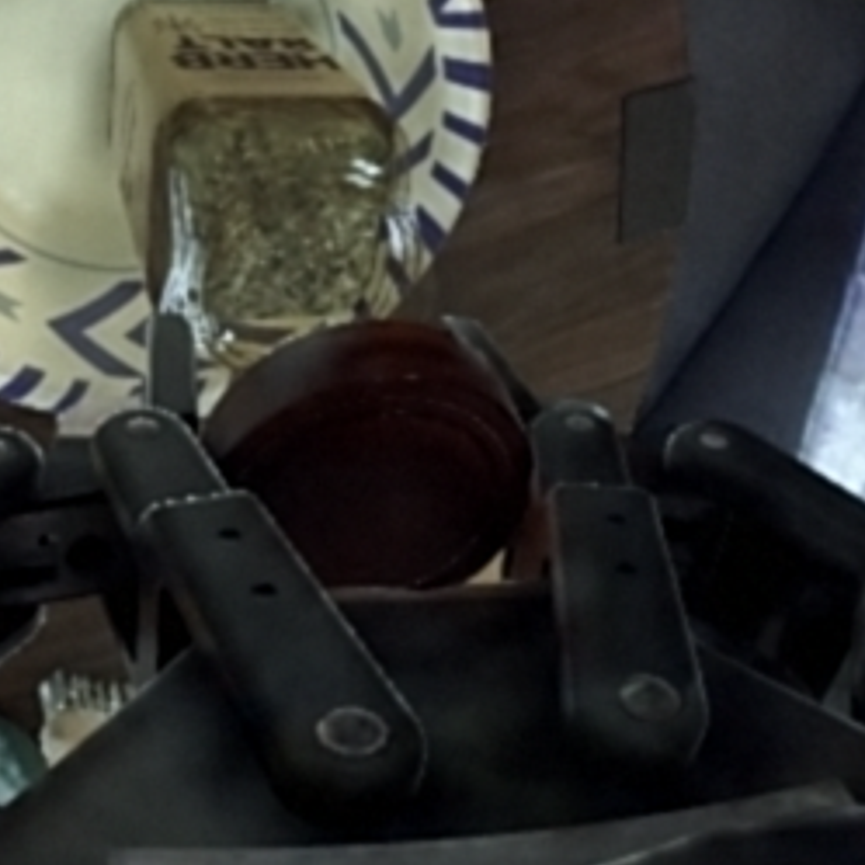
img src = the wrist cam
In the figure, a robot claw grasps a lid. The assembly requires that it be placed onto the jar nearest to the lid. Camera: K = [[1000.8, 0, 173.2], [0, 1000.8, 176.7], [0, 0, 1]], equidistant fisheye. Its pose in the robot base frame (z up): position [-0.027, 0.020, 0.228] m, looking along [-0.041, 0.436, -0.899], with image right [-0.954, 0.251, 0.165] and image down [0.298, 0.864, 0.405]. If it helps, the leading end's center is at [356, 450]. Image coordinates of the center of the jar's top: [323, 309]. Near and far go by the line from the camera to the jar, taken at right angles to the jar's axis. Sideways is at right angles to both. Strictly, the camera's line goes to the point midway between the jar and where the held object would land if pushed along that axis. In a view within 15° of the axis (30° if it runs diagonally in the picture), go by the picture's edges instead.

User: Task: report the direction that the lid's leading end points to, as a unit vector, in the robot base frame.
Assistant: [-0.15, 0.03, -0.99]

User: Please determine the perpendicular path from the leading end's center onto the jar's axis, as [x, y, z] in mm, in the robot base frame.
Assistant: [-3.9, -6.6, 0.0]

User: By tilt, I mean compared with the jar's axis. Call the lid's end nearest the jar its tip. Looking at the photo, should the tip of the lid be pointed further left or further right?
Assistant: It should be pointed further left.

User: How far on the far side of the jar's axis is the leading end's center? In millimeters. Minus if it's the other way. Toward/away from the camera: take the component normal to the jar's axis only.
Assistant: 5.6

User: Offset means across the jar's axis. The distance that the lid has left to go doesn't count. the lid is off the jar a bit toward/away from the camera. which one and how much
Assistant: away, 5.6 mm

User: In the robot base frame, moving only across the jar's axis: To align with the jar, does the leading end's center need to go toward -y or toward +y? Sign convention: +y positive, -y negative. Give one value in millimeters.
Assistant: -6.6

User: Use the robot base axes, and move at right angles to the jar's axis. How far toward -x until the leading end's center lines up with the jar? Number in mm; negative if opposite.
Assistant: 3.9
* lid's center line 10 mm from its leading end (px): [369, 501]
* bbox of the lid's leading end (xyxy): [197, 317, 508, 559]
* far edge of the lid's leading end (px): [407, 545]
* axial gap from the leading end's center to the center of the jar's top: 24.3 mm
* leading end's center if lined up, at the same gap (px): [377, 405]
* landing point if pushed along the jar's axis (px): [307, 351]
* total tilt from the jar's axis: 9°
